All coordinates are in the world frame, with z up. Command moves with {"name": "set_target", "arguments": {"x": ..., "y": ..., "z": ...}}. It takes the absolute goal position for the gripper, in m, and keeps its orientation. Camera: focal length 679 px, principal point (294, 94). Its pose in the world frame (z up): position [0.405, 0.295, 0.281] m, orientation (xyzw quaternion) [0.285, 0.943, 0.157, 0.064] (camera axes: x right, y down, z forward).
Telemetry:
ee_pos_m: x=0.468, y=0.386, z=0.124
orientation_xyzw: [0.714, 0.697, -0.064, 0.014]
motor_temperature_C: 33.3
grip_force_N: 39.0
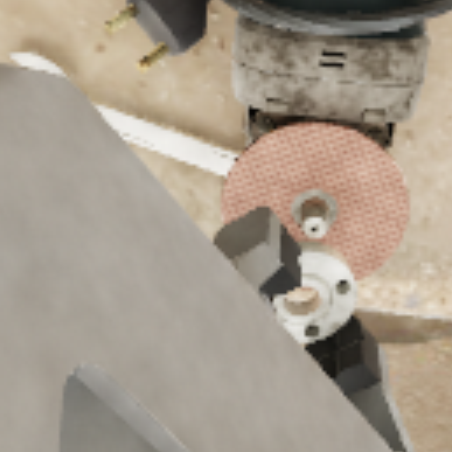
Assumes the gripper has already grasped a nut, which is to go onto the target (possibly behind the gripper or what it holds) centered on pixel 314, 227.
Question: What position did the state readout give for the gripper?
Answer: x=0.468, y=0.386, z=0.124

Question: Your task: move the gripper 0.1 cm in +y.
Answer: {"name": "set_target", "arguments": {"x": 0.468, "y": 0.387, "z": 0.124}}

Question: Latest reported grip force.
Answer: 39.0 N
